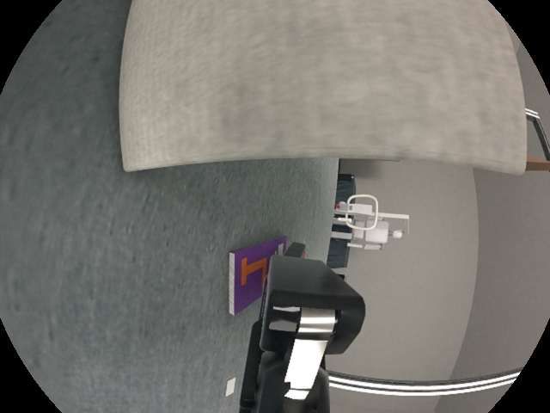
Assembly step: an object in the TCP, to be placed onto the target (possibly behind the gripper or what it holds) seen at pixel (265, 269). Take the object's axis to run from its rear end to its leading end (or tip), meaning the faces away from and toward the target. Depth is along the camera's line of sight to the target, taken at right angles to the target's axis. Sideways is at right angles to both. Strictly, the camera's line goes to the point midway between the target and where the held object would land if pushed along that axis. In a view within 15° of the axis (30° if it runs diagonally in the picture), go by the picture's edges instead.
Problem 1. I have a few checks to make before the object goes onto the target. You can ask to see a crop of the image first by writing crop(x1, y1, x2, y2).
crop(180, 200, 380, 400)
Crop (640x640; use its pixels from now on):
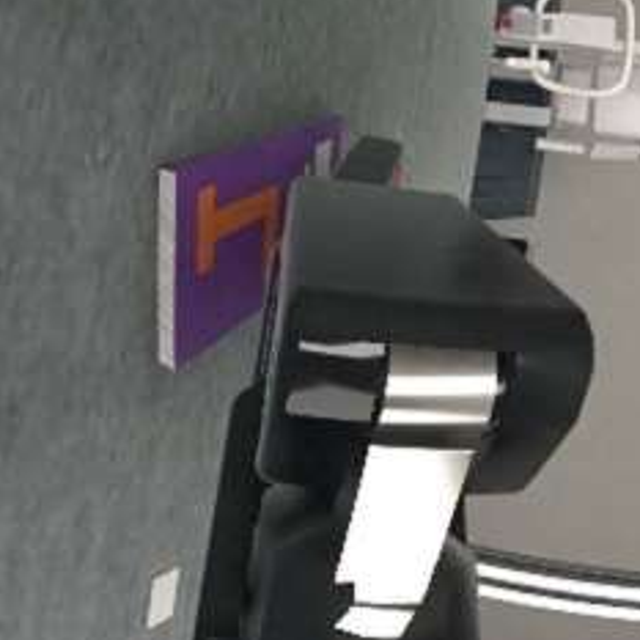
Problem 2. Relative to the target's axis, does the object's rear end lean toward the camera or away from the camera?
away
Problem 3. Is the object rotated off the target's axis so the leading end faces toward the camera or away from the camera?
toward
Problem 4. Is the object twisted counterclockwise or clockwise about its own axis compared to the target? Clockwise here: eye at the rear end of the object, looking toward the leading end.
counterclockwise
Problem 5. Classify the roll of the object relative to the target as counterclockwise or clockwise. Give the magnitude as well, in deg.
counterclockwise, 3 degrees
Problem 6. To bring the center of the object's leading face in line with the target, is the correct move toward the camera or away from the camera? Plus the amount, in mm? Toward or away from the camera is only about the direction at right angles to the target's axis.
away, 5.9 mm
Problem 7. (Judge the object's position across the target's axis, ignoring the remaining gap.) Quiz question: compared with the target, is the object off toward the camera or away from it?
Toward it
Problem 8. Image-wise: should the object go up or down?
Up
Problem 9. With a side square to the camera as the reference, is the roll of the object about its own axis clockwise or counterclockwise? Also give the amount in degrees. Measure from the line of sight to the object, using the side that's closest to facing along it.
counterclockwise, 27 degrees
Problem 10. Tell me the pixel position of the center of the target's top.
(274, 224)
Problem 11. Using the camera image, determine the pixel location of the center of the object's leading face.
(311, 258)
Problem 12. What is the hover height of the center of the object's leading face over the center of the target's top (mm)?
18.6 mm
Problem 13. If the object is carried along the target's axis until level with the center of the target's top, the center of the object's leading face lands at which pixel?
(260, 246)
